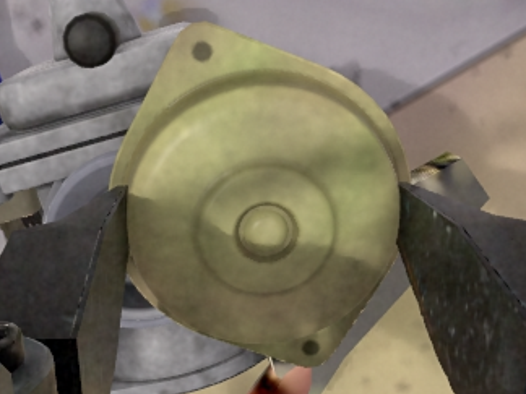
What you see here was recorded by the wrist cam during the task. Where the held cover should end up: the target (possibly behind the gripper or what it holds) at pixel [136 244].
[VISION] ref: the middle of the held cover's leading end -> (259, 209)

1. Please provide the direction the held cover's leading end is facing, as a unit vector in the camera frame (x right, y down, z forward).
[-0.02, -0.37, 0.93]

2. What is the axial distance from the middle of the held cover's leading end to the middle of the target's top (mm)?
5.9 mm

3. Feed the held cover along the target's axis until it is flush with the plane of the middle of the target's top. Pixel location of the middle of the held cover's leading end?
(256, 200)

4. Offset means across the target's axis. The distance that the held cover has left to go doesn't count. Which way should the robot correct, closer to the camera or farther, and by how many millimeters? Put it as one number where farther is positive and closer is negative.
+7.1 mm

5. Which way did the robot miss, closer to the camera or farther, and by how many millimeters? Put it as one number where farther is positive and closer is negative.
-7.1 mm

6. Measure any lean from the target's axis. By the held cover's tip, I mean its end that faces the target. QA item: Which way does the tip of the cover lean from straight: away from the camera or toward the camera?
The tip leans 3° toward the camera.

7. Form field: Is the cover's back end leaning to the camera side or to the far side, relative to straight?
The back end leans 3° to the far side.

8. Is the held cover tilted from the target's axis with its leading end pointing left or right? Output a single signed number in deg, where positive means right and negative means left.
0

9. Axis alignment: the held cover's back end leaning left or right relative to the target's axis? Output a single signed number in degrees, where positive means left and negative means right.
0

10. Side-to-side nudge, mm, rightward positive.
-22.4 mm
